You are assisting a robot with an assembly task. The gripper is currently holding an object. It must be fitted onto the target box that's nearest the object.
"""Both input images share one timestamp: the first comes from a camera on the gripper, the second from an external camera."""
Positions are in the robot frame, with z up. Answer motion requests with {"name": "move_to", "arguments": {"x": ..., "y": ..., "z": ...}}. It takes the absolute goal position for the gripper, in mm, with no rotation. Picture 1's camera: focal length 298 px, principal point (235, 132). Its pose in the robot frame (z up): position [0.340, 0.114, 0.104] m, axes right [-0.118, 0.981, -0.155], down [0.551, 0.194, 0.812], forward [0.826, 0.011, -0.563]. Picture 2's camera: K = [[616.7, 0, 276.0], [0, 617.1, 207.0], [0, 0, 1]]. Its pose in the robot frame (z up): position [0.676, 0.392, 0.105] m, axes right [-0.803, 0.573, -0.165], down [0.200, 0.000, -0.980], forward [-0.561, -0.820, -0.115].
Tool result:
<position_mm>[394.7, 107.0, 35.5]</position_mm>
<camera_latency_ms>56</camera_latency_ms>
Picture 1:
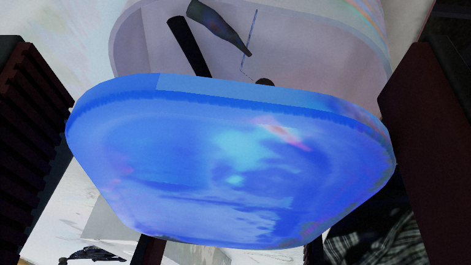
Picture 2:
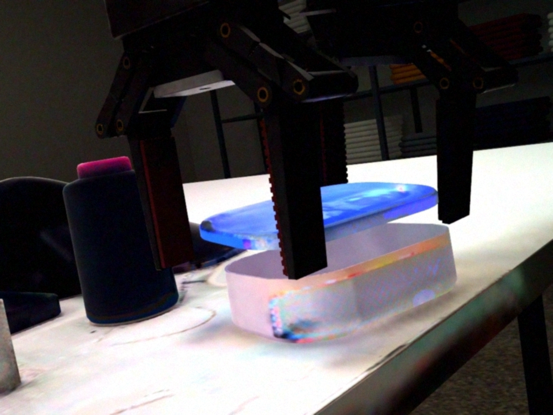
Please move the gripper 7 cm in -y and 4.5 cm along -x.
{"name": "move_to", "arguments": {"x": 349.7, "y": 37.0, "z": 35.5}}
